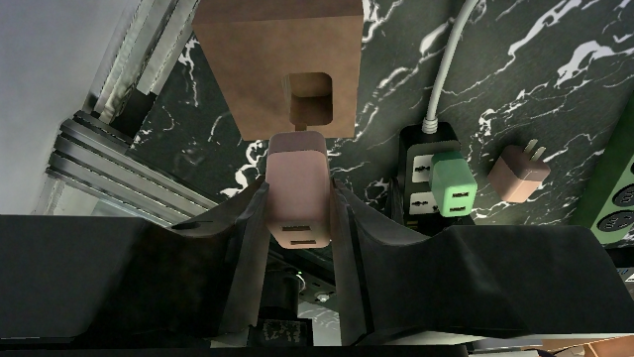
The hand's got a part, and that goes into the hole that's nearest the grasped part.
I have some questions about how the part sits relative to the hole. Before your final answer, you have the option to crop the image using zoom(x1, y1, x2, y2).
zoom(170, 20, 450, 300)
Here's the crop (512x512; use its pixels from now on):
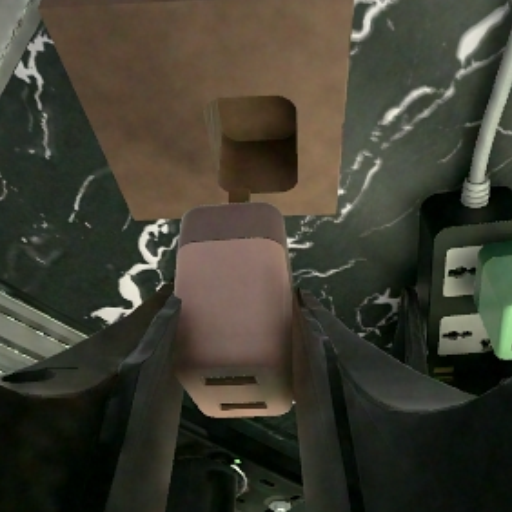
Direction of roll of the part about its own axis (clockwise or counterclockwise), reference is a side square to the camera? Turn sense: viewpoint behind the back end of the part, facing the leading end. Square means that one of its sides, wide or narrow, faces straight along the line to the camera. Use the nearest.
counterclockwise
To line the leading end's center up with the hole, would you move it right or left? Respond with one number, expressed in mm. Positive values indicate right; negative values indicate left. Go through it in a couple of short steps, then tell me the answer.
Leading end at (243, 202), hole at (254, 150)
Gap along the axis ≈ 22.5 mm
Pushed straight in, it lands at (245, 149)
Its miss has a component of 8.7 px left
Scale that way ≈ 3.06 px/mm
Offset = 8.7 / 3.06 = 2.8 mm
Final answer: 2.8
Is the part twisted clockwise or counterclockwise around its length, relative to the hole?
counterclockwise
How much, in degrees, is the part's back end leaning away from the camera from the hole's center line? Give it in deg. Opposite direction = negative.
-1
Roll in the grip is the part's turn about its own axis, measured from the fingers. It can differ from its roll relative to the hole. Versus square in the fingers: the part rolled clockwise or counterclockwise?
counterclockwise
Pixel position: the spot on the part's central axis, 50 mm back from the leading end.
(237, 353)
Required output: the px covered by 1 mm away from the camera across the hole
2.2
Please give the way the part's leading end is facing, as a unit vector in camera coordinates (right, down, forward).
[0.00, -0.86, 0.52]
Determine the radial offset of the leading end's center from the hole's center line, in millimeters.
2.9 mm
